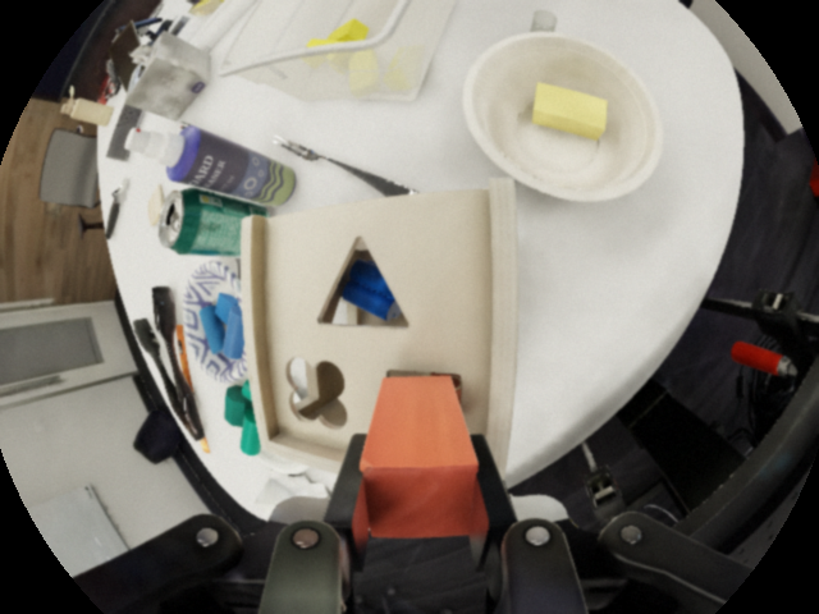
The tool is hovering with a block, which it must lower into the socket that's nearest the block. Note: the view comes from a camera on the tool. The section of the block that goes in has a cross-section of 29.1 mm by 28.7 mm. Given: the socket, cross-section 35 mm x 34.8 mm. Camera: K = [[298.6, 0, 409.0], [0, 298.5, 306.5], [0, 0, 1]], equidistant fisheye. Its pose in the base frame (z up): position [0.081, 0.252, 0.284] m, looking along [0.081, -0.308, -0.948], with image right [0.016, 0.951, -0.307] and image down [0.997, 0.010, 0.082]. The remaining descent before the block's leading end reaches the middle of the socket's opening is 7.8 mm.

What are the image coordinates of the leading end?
[417, 406]
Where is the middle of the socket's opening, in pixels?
[422, 407]
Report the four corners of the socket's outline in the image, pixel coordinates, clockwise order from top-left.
[386, 369], [461, 374], [458, 444], [389, 435]
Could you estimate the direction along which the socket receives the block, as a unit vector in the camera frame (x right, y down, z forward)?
[0.31, -0.08, 0.95]
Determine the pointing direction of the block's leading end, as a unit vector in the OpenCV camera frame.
[0.01, -0.15, 0.99]
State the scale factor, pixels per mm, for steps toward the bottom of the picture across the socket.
1.9
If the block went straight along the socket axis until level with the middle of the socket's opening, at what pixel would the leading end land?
[422, 399]
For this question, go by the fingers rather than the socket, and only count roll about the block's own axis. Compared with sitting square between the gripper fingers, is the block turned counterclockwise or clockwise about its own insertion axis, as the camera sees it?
Counterclockwise
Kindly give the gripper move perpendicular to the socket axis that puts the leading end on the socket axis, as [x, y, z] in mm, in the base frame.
[4.1, 0.3, 0.0]
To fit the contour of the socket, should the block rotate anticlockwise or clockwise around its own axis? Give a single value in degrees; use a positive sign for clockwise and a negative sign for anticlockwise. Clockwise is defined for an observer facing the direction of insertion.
1
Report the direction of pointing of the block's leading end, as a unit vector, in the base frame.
[-0.07, -0.30, -0.95]
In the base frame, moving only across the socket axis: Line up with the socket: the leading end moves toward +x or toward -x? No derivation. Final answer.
+x
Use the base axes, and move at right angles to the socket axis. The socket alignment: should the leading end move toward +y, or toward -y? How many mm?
+y, 0.3 mm
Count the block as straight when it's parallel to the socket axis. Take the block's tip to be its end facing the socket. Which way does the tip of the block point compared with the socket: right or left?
Left
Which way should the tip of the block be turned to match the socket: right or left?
Right
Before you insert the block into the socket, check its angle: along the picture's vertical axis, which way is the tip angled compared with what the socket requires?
Up
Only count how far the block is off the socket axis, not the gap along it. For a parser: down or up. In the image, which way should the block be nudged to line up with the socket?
down
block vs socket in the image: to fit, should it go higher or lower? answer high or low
low
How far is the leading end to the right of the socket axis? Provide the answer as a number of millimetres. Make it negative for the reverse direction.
-0.3
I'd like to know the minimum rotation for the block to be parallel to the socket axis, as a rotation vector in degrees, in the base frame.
[17, -4, 0]
